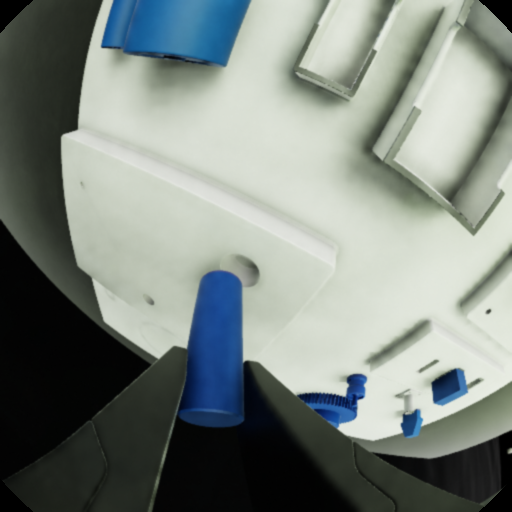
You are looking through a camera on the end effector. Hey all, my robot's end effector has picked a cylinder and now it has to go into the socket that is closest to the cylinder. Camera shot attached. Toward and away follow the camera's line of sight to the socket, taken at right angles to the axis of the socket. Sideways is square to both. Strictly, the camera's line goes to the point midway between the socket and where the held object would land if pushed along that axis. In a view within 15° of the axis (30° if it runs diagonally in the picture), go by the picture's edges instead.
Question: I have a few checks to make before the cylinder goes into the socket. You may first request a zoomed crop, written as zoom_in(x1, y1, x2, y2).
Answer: zoom_in(40, 160, 330, 450)
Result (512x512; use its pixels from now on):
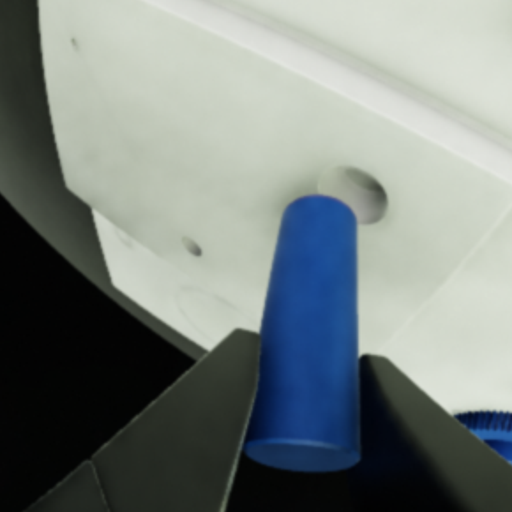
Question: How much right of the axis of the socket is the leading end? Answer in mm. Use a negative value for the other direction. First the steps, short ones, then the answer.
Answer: Leading end at (319, 223), socket at (352, 197)
Gap along the axis ≈ 11.3 mm
Pushed straight in, it lands at (339, 191)
Its miss has a component of 14.0 px left
Scale that way ≈ 4.36 px/mm
Offset = 14.0 / 4.36 = 3.2 mm
Answer: -3.2
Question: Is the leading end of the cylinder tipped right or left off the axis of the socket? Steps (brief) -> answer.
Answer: Leading end at (319, 223)
30 mm back along its center line: (308, 347)
If it were straight, that would be at (248, 337)
The difference has a component of 55.4 px right
At about 6.16 px/mm, that's 55.4 / 6.16 = 9.0 mm
Its rear end leans asin(9.0 / 30) = 17° that way, so its leading end points left
Answer: left
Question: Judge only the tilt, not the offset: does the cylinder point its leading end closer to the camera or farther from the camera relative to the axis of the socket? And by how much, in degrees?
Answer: farther, 10°
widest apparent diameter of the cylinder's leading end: 76 px
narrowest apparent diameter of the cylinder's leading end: 56 px
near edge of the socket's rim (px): (367, 173)
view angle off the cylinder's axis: 42°
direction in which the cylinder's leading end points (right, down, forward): [-0.05, -0.57, 0.82]
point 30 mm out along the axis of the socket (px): (294, 296)
